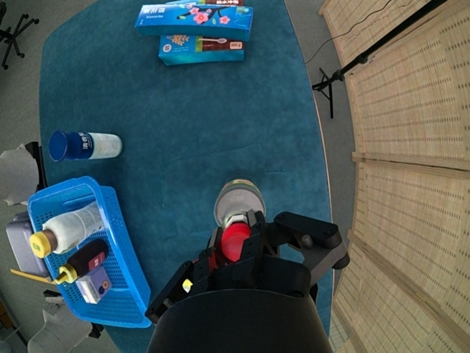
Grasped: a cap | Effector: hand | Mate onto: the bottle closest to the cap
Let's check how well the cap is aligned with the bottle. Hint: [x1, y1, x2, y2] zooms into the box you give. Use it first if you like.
[180, 200, 280, 300]
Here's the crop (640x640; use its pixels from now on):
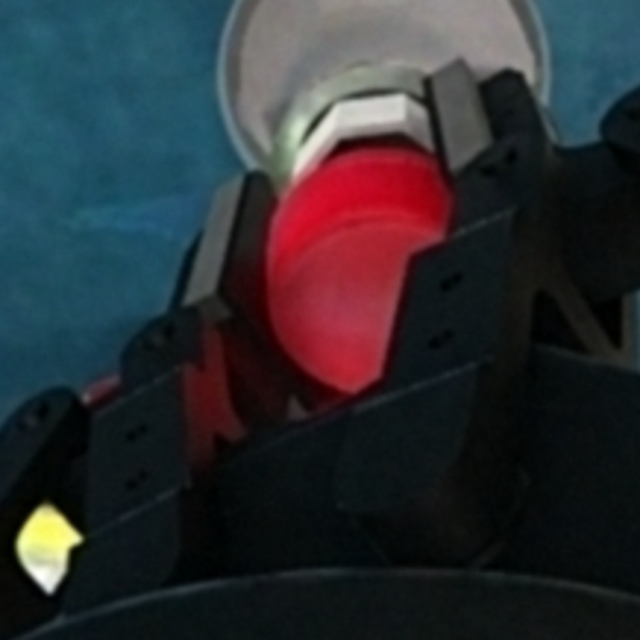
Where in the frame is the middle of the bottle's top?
[381, 203]
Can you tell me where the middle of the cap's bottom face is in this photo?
[381, 249]
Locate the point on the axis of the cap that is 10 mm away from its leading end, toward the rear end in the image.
[382, 286]
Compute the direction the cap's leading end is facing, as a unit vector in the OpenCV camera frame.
[0.01, -0.22, 0.98]
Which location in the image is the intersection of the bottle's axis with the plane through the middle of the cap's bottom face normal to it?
[380, 217]
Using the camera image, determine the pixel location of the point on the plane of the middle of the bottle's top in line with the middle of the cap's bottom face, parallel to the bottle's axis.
[382, 234]
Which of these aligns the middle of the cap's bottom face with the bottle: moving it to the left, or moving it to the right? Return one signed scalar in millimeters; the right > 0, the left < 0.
0
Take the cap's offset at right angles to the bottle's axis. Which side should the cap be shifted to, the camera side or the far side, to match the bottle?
The camera side, 5 mm.
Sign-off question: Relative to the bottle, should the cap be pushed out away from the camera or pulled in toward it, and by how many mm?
In toward the camera, 5 mm
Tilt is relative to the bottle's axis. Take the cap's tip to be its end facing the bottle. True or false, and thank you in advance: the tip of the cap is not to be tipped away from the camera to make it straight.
False
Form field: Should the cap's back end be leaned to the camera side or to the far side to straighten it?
The back end should be leaned 6° to the camera side.
